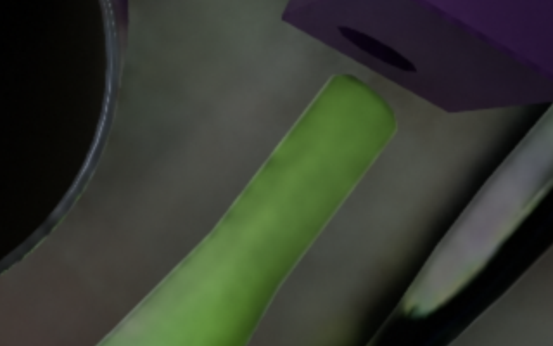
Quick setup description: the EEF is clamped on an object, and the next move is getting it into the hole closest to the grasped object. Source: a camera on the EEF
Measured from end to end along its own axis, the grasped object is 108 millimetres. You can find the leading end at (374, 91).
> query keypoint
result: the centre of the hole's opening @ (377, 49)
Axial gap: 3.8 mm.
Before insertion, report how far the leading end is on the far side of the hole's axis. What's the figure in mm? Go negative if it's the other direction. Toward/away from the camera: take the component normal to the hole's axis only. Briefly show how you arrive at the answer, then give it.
Leading end at (374, 91), hole at (377, 49)
Gap along the axis ≈ 3.8 mm
Pushed straight in, it lands at (386, 66)
Its miss has a component of 11.2 px away from the camera
Scale that way ≈ 1.73 px/mm
Offset = 11.2 / 1.73 = 6.5 mm
Answer: +6.5
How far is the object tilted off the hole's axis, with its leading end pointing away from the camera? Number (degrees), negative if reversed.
+1
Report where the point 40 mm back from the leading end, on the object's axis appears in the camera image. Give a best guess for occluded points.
(186, 336)
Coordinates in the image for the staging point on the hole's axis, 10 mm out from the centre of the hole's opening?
(344, 118)
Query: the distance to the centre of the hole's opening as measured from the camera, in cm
17.0 cm
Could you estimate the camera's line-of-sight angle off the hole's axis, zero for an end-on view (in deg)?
77°
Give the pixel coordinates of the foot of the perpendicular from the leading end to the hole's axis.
(364, 75)
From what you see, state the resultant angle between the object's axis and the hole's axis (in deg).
12°
